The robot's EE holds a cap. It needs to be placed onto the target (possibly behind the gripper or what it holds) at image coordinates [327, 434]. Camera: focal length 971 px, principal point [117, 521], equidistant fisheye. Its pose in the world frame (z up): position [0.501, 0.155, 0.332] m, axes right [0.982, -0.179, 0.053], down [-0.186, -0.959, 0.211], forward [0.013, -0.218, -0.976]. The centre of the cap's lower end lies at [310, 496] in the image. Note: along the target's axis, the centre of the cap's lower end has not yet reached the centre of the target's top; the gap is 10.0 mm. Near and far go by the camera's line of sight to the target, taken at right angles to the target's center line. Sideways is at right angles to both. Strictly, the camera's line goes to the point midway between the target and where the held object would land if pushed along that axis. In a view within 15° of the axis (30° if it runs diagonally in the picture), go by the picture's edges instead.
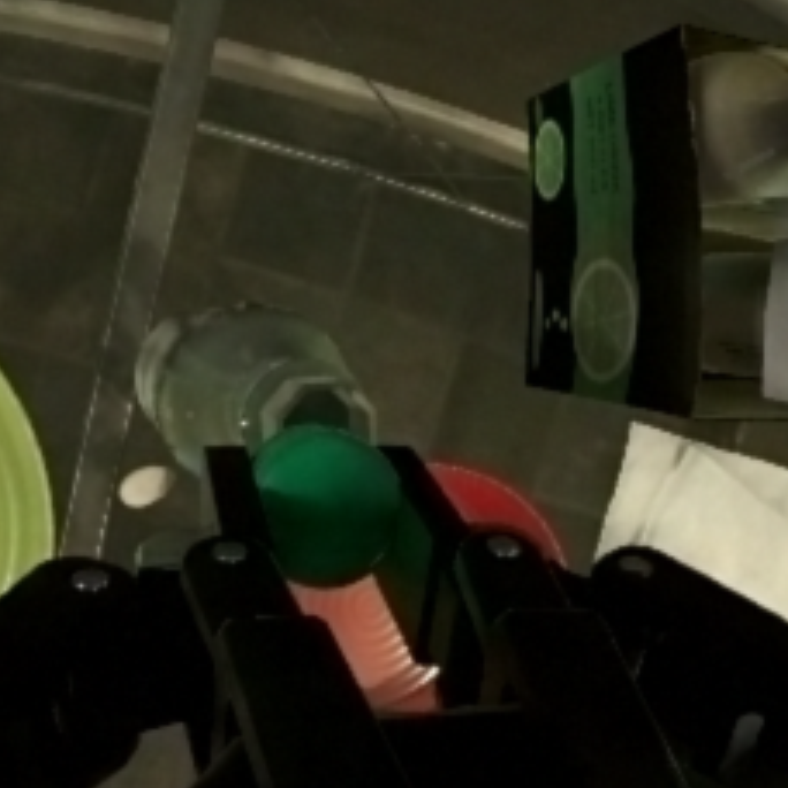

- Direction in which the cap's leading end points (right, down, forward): [0.01, -0.18, 0.98]

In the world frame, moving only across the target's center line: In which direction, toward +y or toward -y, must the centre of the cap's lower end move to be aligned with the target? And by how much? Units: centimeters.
+y, 0.85 cm

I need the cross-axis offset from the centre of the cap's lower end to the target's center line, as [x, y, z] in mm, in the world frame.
[6.9, 8.5, 0.0]
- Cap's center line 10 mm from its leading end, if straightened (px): [325, 508]

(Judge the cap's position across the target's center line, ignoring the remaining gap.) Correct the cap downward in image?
No

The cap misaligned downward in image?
Yes

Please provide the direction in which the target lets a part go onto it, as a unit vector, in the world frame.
[0.00, 0.00, -1.00]

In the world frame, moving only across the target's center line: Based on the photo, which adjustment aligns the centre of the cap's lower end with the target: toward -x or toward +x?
+x

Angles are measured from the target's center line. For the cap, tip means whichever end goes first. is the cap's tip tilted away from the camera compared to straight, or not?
yes
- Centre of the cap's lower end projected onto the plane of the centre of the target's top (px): [297, 486]

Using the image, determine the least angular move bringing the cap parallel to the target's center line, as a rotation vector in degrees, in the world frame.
[2, 4, 0]
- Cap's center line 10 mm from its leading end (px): [321, 506]
